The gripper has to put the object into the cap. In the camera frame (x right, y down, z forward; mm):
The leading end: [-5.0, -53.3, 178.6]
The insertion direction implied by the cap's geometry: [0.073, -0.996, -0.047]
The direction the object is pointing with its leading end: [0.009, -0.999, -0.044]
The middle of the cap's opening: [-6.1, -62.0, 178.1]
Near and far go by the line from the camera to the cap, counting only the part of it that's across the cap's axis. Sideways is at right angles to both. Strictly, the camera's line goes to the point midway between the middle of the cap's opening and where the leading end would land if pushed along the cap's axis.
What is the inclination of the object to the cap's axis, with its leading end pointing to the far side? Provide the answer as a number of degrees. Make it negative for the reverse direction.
0
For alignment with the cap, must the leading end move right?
No
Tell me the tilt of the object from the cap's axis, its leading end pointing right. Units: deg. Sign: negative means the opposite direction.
-4
